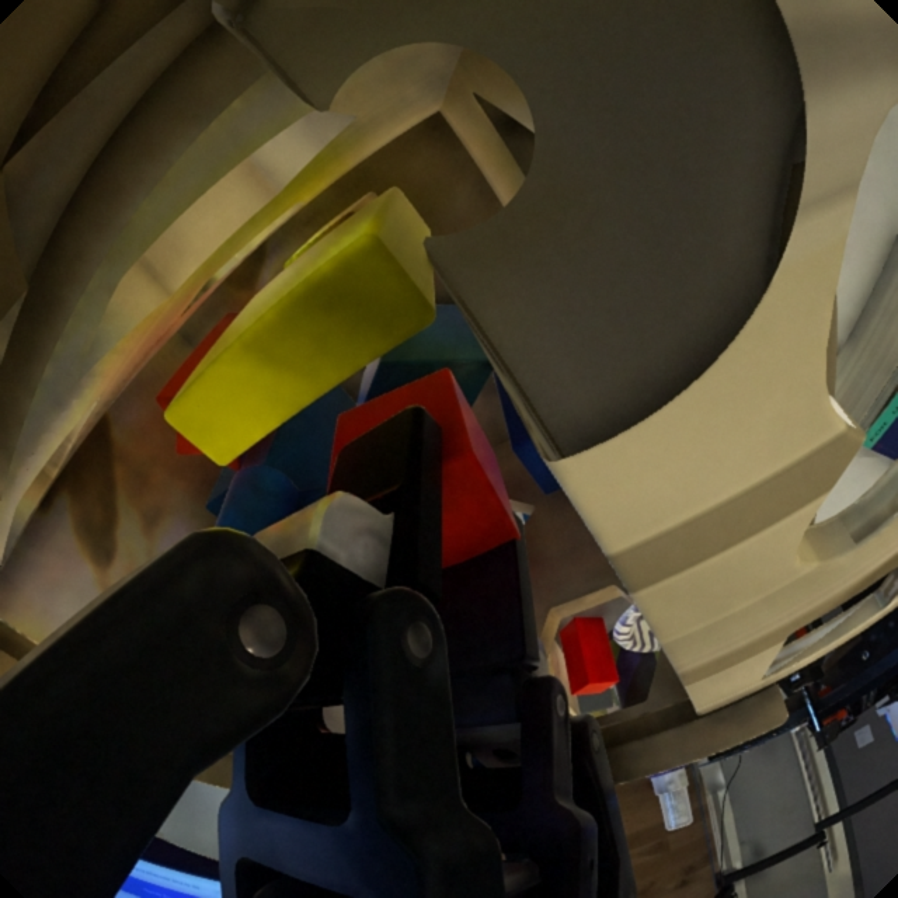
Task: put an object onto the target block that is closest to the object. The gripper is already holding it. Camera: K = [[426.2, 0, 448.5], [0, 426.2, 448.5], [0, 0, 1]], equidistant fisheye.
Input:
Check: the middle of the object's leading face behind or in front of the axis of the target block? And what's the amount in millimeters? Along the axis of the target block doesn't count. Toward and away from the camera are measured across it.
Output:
in front, 0.3 mm
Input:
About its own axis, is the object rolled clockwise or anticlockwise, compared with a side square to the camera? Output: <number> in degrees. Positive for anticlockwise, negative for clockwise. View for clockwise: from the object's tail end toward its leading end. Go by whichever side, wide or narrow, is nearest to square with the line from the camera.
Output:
29
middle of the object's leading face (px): (418, 434)
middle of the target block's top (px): (418, 405)
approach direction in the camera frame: [-0.05, -0.66, 0.75]
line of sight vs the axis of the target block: 35 deg
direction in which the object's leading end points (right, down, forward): [-0.04, -0.66, 0.75]
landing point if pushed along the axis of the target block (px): (418, 404)
